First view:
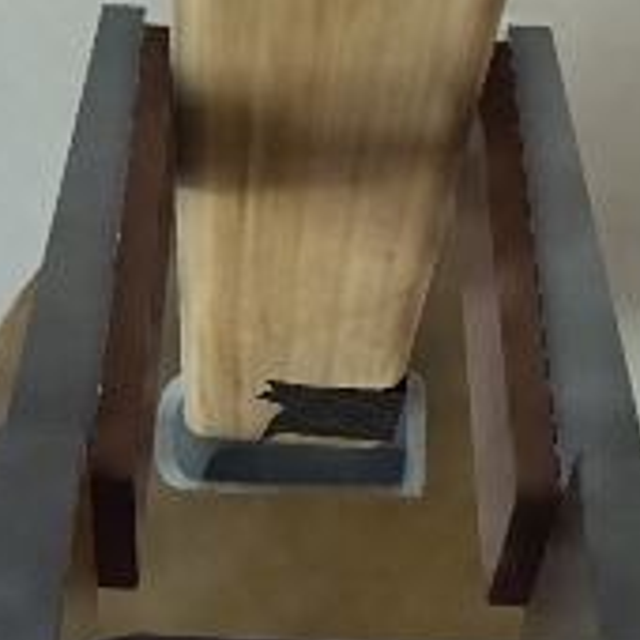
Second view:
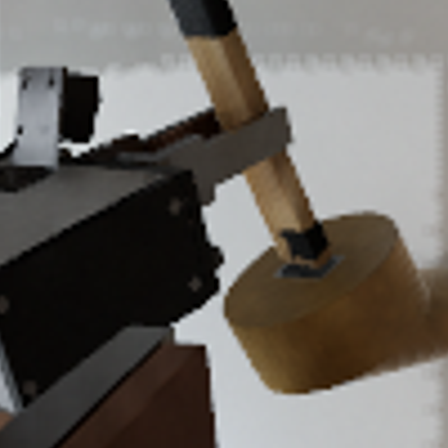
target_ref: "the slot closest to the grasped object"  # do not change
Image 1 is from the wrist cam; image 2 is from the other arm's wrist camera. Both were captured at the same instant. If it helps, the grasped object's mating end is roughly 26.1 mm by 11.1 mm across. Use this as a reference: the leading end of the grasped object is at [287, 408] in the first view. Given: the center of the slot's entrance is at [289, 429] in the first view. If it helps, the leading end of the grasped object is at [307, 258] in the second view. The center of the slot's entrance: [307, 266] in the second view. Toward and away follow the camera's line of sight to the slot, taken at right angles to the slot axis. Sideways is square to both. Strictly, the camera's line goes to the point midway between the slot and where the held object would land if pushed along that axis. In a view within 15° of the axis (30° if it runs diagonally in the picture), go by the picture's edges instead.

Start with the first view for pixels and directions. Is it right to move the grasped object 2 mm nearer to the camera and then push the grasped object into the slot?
Not yet. Tilt the grasped object's tail end 7 degrees to the left and 4 degrees further from the camera, pivoting on its leading end. Then make that move, and slide it straight in.
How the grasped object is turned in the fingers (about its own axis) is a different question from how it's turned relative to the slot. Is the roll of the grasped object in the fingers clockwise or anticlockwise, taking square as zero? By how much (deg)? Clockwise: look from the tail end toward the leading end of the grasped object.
1 degree clockwise
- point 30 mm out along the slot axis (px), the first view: [263, 323]
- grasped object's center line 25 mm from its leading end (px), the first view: [296, 325]
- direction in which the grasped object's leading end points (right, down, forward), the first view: [-0.04, 0.50, 0.87]
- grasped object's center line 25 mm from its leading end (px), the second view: [286, 213]
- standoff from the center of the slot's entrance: 3 mm
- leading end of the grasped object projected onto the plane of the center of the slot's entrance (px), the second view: [310, 264]
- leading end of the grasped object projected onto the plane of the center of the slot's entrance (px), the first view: [289, 418]
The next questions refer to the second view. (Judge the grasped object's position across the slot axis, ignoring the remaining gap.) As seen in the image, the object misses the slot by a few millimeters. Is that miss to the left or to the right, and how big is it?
To the right, 1 mm
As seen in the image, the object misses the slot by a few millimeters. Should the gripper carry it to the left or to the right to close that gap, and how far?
To the left, 1 mm
